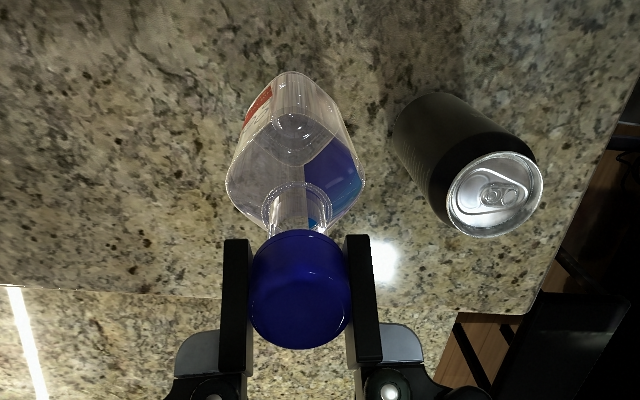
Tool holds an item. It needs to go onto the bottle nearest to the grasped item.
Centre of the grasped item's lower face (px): [299, 269]
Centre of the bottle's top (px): [298, 238]
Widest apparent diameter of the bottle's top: 61 px
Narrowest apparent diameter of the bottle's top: 51 px
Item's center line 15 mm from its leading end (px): [300, 298]
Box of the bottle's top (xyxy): [267, 211, 328, 263]
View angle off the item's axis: 35 deg
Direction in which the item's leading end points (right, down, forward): [-0.07, -0.43, 0.90]
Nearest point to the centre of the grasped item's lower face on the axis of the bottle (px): [300, 291]
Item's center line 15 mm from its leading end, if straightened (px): [300, 300]
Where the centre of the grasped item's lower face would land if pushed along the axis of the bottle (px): [297, 218]
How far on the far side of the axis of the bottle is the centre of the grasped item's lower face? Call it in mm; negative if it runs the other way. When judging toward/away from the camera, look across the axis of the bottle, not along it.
-9
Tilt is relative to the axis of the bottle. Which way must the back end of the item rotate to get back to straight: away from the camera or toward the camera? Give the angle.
Away from the camera, 2°
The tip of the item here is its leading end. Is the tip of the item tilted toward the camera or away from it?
away
